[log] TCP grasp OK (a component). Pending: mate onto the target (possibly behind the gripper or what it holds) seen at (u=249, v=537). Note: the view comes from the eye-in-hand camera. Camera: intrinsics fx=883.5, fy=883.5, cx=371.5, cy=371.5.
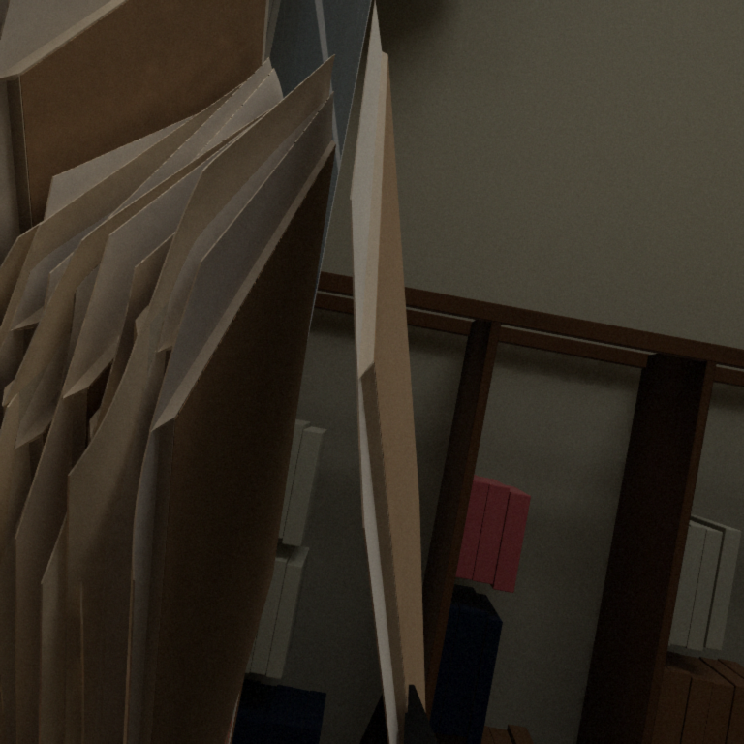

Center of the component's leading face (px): (398, 467)
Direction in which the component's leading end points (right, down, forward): [-1.00, 0.06, 0.07]
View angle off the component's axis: 88°
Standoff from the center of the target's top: 36.6 mm
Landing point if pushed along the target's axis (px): (267, 443)

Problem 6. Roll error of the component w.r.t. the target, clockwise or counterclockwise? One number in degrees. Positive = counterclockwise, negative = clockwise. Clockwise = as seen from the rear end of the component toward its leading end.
+6

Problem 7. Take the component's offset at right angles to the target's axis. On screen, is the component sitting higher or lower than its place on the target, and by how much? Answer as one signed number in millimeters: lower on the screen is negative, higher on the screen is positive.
+26.1 mm

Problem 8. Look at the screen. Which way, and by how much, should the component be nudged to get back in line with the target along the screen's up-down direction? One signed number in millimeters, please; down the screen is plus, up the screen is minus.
+26.1 mm

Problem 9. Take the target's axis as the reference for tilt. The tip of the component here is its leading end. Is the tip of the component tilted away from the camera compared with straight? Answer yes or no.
yes

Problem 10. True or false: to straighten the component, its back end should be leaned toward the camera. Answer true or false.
false

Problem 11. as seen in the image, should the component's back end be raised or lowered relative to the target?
it should be lowered.

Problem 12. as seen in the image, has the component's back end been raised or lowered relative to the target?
it's been raised.
